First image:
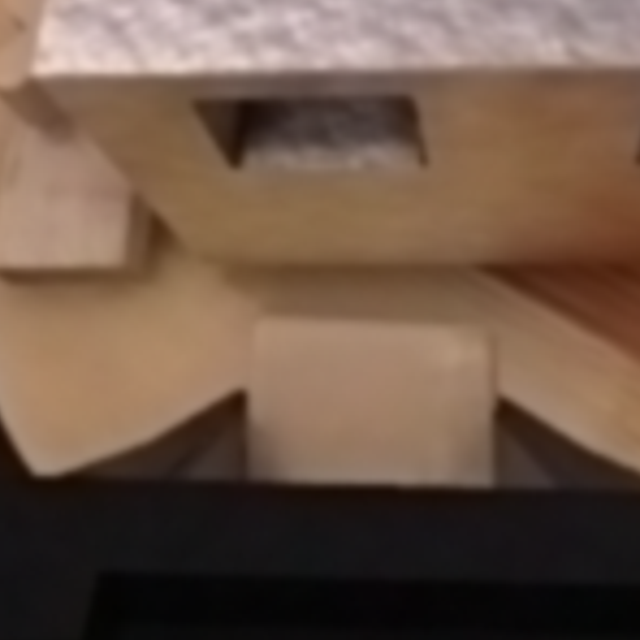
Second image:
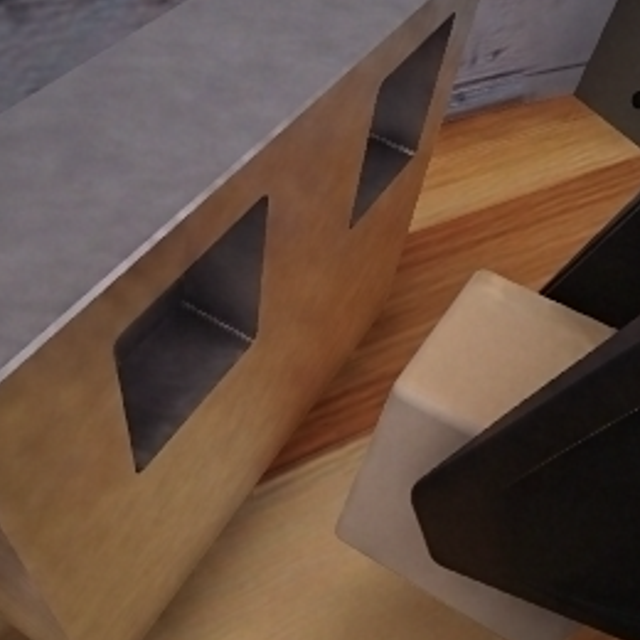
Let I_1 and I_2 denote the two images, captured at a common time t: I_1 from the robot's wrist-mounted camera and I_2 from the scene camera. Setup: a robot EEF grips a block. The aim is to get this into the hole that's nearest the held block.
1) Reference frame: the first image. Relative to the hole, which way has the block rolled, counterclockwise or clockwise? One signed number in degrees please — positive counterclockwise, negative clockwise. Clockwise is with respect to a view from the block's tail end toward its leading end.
-12
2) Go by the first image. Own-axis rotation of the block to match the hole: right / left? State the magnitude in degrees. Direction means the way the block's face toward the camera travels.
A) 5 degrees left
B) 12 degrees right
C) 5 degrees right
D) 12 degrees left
D
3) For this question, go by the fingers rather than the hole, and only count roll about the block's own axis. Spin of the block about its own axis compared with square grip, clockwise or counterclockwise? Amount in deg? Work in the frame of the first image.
clockwise, 6 degrees
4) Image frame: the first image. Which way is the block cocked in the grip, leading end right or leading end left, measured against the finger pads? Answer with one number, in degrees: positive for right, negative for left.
0
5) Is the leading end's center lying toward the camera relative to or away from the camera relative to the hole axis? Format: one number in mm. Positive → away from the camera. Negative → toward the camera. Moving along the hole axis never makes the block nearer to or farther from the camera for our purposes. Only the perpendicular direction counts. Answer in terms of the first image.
0
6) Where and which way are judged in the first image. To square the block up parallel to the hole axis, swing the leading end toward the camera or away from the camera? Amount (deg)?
toward, 1 degree
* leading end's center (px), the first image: (365, 341)
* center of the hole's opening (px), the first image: (315, 135)
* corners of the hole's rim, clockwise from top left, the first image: (187, 99), (415, 95), (427, 167), (231, 169)
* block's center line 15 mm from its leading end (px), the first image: (361, 471)
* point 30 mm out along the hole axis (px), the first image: (304, 358)
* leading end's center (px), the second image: (404, 399)
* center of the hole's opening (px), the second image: (200, 339)
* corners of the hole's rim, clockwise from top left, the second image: (111, 341), (269, 189), (256, 338), (136, 477)
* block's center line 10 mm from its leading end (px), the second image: (472, 436)
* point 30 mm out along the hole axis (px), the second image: (393, 448)
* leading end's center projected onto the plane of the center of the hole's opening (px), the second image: (233, 307)
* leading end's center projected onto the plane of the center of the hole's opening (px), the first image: (369, 136)
